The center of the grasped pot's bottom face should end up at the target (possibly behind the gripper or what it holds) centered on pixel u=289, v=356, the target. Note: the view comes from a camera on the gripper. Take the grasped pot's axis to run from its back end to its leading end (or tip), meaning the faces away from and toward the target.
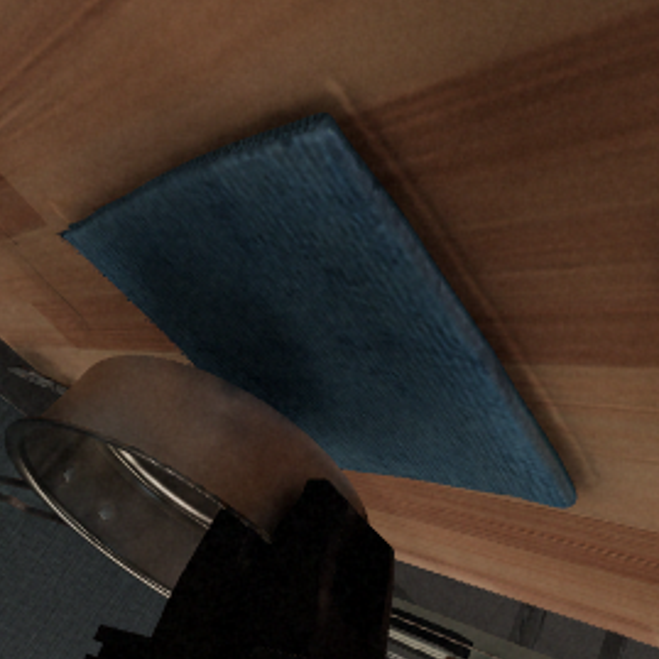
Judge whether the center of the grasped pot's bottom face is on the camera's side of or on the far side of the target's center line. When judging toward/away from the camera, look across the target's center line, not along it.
far side
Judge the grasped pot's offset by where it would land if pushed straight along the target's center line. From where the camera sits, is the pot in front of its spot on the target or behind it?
behind
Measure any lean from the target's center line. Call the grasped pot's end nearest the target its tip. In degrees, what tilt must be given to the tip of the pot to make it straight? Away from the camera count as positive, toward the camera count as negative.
-9°
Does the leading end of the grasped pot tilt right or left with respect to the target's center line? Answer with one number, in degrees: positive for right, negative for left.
0
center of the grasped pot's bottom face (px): (221, 464)
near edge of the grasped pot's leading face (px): (265, 395)
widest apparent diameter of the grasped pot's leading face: 317 px
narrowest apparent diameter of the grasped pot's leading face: 133 px
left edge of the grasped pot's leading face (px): (94, 381)
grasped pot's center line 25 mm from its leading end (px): (173, 539)
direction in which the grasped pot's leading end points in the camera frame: [0.49, -0.70, 0.52]
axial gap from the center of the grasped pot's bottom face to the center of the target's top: 28.5 mm
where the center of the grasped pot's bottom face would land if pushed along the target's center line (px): (271, 386)
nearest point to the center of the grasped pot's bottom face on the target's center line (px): (233, 443)
